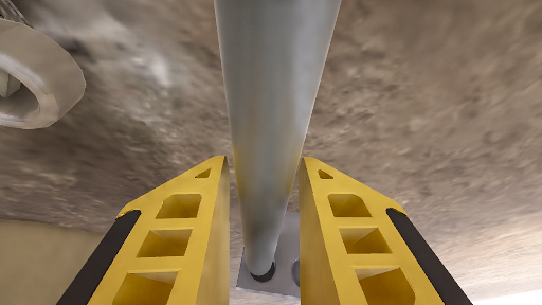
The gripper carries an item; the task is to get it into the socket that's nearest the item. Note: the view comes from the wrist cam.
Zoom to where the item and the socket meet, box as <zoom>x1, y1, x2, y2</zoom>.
<zoom>210, 195, 320, 305</zoom>
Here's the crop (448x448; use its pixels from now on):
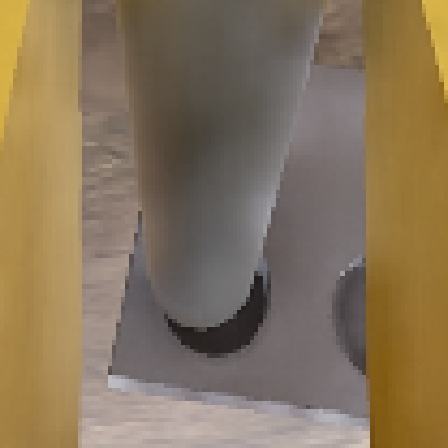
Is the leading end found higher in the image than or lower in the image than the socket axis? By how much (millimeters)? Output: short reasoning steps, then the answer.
Leading end at (201, 264), socket at (215, 287)
Gap along the axis ≈ 1.7 mm
Pushed straight in, it lands at (201, 266)
Its miss has a component of 20.4 px up in the image
Scale that way ≈ 4.62 px/mm
Offset = 20.4 / 4.62 = 4.4 mm
So: Higher, 4.4 mm
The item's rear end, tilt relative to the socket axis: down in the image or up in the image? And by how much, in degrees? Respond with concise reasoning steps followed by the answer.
Leading end at (201, 264)
50 mm back along its center line: (206, 203)
If it were straight, that would be at (218, 193)
The difference has a component of 9.6 px down in the image
At about 5.37 px/mm, that's 9.6 / 5.37 = 1.8 mm
Its rear end leans asin(1.8 / 50) = 2° that way, so its leading end points up in the image
So: Down, 2 deg
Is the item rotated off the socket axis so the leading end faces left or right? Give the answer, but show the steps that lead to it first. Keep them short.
Leading end at (201, 264)
50 mm back along its center line: (206, 203)
If it were straight, that would be at (218, 193)
The difference has a component of 12.3 px left
At about 5.2 px/mm, that's 12.3 / 5.2 = 2.4 mm
Its rear end leans asin(2.4 / 50) = 3° that way, so its leading end points right
So: Right
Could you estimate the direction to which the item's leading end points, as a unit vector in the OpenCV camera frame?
[-0.06, 0.62, 0.78]
